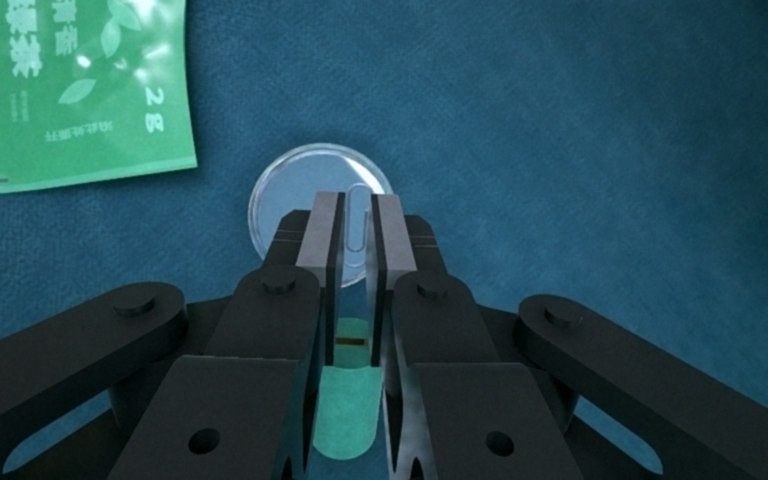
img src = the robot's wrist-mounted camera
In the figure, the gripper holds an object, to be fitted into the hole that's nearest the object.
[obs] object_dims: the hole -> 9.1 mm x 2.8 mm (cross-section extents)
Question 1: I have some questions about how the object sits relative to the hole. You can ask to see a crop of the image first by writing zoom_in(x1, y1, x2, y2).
zoom_in(210, 130, 480, 400)
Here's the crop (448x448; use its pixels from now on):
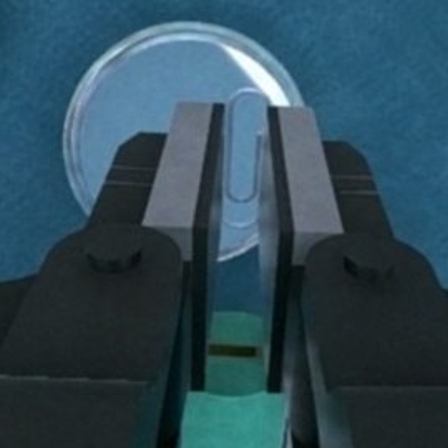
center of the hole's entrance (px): [231, 350]
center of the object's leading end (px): [239, 228]
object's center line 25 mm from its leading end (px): [245, 104]
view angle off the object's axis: 45°
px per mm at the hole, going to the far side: 3.8
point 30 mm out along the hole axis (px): [241, 209]
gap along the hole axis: 26.0 mm
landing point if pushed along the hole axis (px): [230, 348]
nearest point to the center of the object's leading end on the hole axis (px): [240, 230]
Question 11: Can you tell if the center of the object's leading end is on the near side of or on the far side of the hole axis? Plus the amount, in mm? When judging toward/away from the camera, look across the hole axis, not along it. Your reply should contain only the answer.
far side, 0.6 mm
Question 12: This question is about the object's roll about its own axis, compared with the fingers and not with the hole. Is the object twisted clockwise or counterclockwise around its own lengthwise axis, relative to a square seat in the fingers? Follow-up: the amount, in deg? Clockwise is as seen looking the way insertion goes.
counterclockwise, 3°
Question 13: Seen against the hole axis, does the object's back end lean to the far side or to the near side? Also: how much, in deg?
near side, 13°
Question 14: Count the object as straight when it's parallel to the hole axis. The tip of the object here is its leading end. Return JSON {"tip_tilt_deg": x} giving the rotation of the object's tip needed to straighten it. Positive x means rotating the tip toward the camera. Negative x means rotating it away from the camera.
{"tip_tilt_deg": 13}
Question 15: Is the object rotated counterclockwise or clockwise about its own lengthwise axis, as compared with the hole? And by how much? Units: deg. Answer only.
counterclockwise, 4°
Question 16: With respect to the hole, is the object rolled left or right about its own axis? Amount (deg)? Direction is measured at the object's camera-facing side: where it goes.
right, 4°
